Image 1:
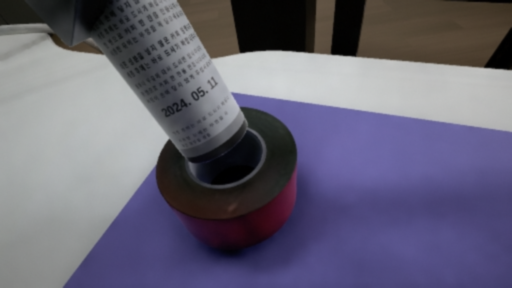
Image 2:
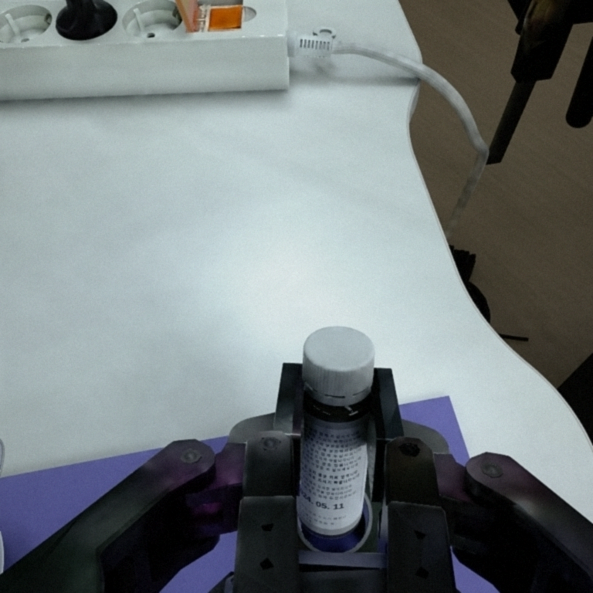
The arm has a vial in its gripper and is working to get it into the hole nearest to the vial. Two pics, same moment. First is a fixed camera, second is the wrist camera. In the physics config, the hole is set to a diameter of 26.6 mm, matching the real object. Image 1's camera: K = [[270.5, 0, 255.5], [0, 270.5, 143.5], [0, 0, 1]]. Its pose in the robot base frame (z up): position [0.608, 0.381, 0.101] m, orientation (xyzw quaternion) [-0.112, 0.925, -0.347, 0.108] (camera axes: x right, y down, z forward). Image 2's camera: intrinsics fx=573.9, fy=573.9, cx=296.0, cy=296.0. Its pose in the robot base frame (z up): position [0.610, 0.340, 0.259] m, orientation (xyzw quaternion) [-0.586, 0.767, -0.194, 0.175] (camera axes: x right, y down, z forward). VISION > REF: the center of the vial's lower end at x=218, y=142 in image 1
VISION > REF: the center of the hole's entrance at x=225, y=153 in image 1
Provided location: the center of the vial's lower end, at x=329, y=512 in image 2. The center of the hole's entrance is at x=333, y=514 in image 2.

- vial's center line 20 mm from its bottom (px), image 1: x=184, y=91
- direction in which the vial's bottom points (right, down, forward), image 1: [0.46, 0.77, 0.45]
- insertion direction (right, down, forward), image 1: [0.12, 0.67, 0.74]
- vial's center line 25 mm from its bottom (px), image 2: x=331, y=467
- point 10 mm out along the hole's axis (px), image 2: x=333, y=509
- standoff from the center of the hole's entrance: 7.9 mm
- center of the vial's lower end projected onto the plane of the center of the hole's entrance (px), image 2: x=328, y=515
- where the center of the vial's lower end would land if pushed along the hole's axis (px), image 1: x=223, y=156

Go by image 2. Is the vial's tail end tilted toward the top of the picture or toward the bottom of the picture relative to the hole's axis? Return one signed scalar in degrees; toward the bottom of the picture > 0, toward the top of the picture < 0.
-26

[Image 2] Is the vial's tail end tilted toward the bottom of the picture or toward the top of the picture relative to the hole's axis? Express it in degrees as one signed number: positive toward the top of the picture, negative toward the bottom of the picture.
26

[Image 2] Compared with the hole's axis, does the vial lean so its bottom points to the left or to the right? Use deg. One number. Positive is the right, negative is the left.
-3

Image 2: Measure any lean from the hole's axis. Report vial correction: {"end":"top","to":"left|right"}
{"end":"top","to":"left"}

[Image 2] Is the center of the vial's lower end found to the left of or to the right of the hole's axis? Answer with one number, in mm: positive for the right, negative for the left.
-1.6

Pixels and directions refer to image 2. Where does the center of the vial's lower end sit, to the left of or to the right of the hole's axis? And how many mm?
left, 1.6 mm
